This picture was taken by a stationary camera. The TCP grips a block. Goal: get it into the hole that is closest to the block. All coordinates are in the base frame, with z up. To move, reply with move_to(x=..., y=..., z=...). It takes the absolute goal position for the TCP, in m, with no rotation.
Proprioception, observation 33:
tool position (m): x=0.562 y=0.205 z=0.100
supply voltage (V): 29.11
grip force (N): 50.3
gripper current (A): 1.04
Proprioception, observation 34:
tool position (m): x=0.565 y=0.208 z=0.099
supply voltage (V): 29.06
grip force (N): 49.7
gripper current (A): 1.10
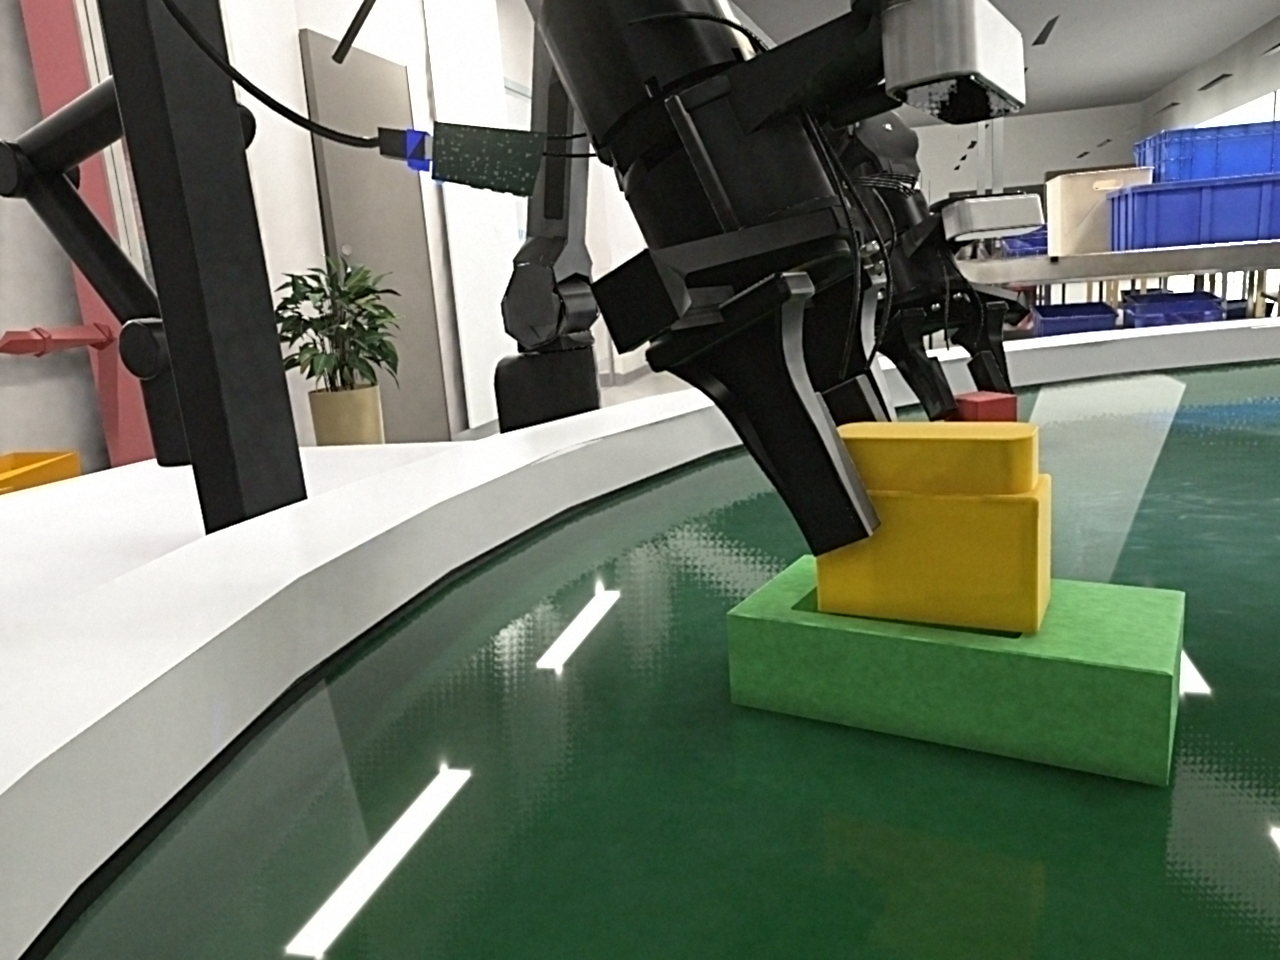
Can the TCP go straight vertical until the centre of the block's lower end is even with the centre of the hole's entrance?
move_to(x=0.565, y=0.208, z=0.099)
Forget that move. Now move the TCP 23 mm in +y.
move_to(x=0.565, y=0.231, z=0.099)
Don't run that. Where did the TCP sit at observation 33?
x=0.562 y=0.205 z=0.100
